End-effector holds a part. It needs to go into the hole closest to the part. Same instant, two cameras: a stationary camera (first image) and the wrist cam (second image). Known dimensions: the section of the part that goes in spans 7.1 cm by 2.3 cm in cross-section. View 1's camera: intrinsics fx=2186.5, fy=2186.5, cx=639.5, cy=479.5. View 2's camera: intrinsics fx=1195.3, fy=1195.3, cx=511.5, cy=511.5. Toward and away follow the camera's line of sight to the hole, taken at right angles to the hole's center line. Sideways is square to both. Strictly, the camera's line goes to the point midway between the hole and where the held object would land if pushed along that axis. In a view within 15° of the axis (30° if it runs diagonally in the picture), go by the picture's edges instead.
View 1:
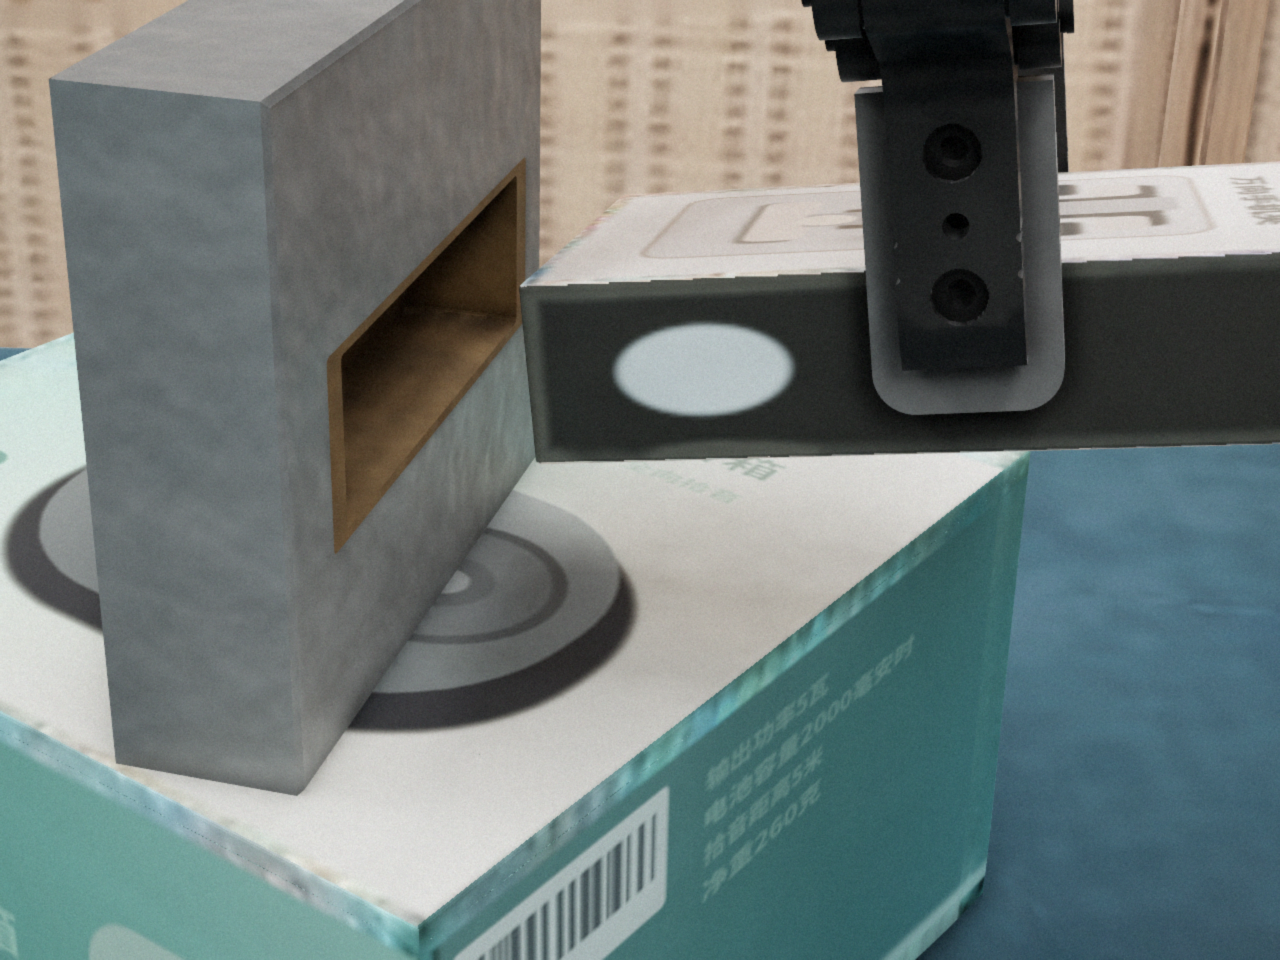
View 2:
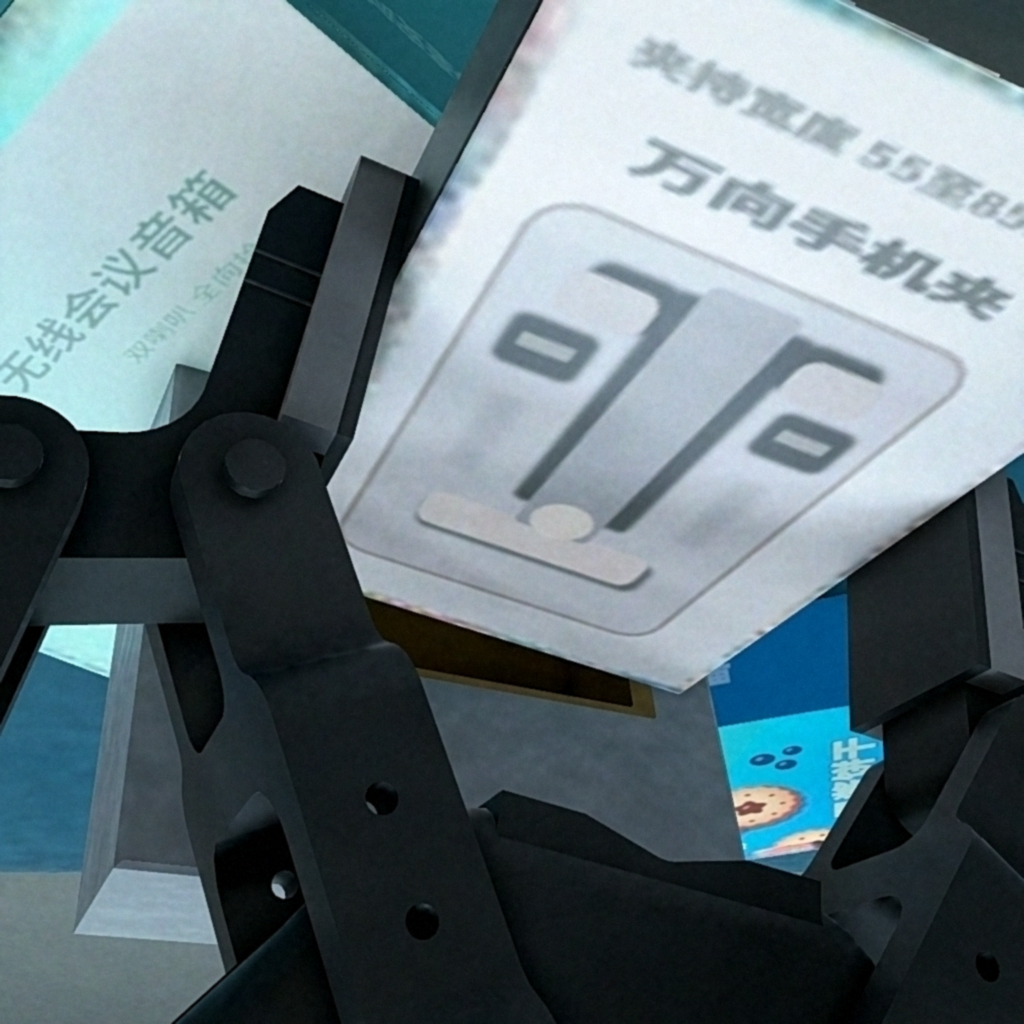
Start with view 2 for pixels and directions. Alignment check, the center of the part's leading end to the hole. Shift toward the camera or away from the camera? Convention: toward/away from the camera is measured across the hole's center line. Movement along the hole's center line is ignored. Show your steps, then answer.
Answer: View 2: leading end at (484, 567), hole at (444, 611)
View 1: leading end at (582, 316), hole at (439, 337)
Let g be the gap along the axis, d the offset away from view 2's camera, and s the offset to the right in view 2
s ≈ 0.5 mm
In view 2 it looks 9.2 mm out along the axis: 0.66 g + 0.75 d = 9.2
In view 1 it looks 19.2 mm out along the axis: 0.95 g - 0.05 d - 0.3 s = 19.2
Solving: g = 20.1 mm, d = -5.4 mm
Answer: Away

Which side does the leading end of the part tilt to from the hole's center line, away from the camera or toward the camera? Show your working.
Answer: Leading end at (484, 567)
50 mm back along its center line: (628, 387)
If it were straight, that would be at (656, 354)
The difference has a component of 38.2 px toward the camera
At about 4.5 px/mm, that's 38.2 / 4.5 = 8.5 mm
Its tail end leans asin(8.5 / 50) = 10° that way, so its leading end points away from the camera
Answer: Away

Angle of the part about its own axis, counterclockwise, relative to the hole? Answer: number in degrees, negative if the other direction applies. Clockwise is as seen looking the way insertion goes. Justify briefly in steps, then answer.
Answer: Across its leading end, its midline runs from (264, 495) to (684, 632)
Matched to the hole, that would run from (257, 530) to (683, 600)
So it's rolled about 10° clockwise
Answer: -10
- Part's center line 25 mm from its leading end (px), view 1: (761, 308)
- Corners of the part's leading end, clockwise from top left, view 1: (516, 284), (621, 194), (633, 341), (534, 466)
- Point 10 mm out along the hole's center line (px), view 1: (507, 345)
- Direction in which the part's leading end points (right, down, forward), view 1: [-0.98, 0.03, 0.19]
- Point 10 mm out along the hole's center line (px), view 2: (469, 580)
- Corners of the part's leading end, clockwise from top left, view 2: (283, 435), (687, 572), (680, 696), (244, 561)
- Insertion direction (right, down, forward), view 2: [-0.45, 0.57, 0.68]
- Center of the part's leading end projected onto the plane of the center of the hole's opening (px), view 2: (431, 632)
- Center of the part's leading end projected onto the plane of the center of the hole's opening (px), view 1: (445, 299)

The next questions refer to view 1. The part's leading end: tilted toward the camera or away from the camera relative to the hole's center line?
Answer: Toward
